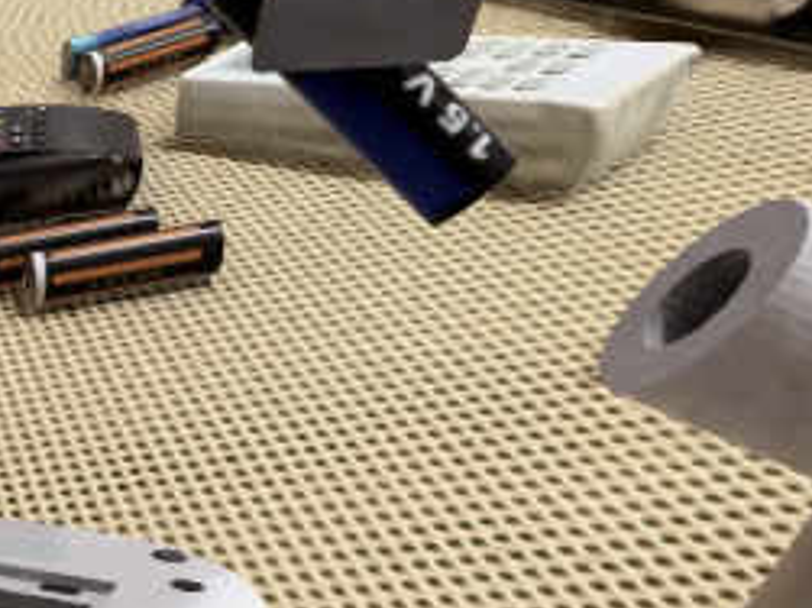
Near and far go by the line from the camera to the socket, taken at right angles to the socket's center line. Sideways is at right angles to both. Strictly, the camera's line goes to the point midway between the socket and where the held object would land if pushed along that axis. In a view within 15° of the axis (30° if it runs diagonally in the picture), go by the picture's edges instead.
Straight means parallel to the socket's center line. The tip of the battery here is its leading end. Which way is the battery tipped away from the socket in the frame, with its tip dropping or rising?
dropping
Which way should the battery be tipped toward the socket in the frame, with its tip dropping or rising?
rising
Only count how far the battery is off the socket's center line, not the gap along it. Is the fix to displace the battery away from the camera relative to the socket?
No
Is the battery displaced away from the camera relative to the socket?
Yes
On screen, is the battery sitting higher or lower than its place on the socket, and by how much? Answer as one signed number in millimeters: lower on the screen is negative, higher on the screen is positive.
+1.0 mm
